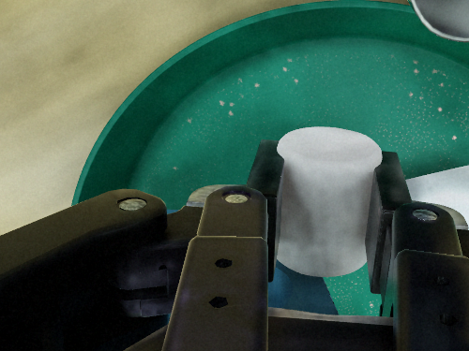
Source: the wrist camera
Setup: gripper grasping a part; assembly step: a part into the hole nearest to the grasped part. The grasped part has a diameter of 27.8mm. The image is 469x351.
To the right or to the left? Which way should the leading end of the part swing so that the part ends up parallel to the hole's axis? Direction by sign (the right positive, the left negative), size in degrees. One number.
-0.9
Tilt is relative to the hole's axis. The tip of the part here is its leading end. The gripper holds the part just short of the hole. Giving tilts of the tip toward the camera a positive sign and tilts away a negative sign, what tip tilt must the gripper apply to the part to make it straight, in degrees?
+7.0°
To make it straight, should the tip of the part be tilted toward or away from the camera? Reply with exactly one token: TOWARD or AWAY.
TOWARD
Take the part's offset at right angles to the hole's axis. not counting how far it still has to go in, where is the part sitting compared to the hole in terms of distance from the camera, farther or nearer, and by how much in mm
farther, 15 mm
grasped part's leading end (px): [320, 250]
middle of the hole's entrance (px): [231, 285]
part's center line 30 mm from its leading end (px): [329, 151]
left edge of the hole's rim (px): [167, 282]
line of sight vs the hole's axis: 60.1 deg
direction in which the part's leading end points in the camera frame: [-0.08, 0.90, 0.42]
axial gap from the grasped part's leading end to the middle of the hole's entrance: 4 mm
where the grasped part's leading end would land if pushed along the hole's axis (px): [318, 264]
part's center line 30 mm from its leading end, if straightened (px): [330, 147]
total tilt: 7.0 deg
